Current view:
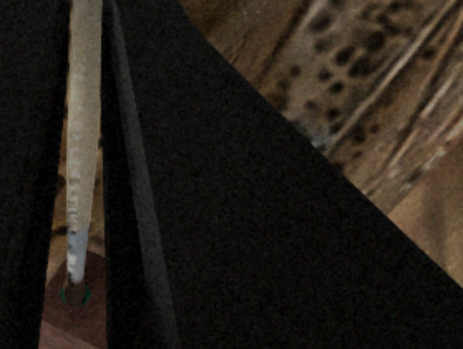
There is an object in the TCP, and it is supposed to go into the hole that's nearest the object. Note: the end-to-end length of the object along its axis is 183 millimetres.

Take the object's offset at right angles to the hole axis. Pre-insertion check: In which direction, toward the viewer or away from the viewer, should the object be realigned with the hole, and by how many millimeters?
Away from the viewer, 2.9 mm
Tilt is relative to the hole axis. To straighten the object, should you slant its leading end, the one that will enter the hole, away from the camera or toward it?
toward
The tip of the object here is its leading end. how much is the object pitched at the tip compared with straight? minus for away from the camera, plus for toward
-2°
